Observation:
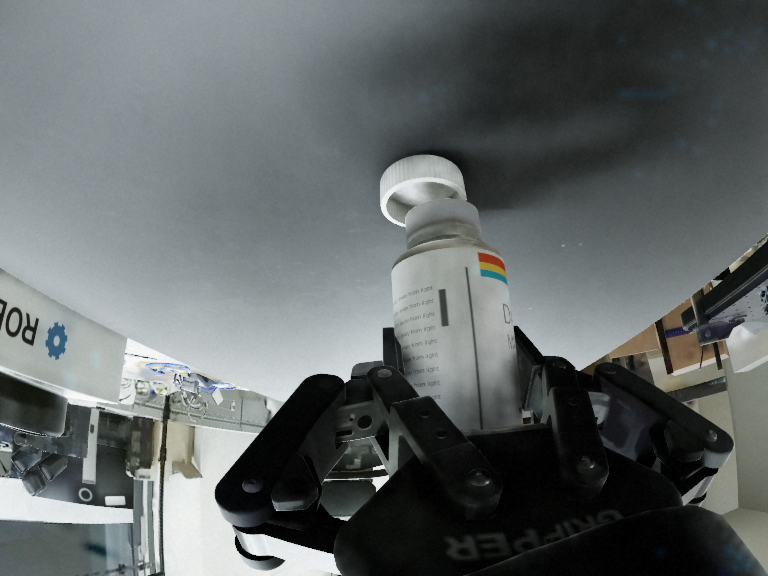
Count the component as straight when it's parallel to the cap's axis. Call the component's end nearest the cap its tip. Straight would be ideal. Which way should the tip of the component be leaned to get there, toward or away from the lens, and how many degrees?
Away from the lens, 5°

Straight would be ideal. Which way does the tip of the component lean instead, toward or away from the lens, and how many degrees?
Toward the lens, 5°

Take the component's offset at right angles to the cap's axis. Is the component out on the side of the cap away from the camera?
Yes

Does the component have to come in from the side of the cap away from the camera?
Yes

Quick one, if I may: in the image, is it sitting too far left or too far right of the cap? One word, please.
right

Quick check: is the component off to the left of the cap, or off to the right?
It's off to the right.

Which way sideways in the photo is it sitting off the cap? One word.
right
